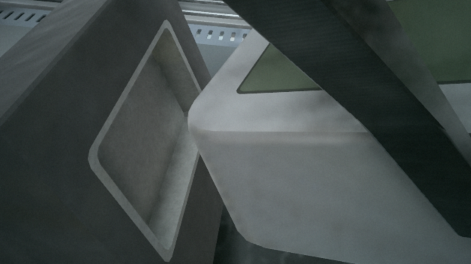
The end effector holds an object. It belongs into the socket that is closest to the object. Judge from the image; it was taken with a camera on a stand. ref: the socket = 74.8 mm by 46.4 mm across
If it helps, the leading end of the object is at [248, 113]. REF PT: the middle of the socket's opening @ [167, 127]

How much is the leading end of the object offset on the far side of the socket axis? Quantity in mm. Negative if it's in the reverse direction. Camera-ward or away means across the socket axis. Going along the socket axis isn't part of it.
0

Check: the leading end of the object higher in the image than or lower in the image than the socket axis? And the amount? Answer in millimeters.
0 mm

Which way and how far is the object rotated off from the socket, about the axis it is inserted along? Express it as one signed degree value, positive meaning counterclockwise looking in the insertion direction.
-3.7°

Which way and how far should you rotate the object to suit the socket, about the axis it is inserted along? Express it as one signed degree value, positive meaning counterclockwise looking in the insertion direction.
+3.7°

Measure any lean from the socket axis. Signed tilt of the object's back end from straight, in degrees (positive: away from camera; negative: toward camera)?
-13.5°

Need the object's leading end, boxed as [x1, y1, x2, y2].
[179, 14, 289, 224]

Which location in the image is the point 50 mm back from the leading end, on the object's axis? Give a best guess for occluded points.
[408, 110]

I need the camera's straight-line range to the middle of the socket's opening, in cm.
14.4 cm

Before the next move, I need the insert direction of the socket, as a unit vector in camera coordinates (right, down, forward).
[-0.94, 0.17, 0.31]

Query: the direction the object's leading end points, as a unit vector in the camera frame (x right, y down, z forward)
[-0.86, 0.00, 0.51]

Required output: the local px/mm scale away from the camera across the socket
1.3

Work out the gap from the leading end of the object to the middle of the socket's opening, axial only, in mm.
31 mm

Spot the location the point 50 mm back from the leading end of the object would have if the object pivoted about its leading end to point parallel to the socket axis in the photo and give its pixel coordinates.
[405, 83]

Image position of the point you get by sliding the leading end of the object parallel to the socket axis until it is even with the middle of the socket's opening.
[168, 128]

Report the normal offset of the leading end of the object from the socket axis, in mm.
0 mm
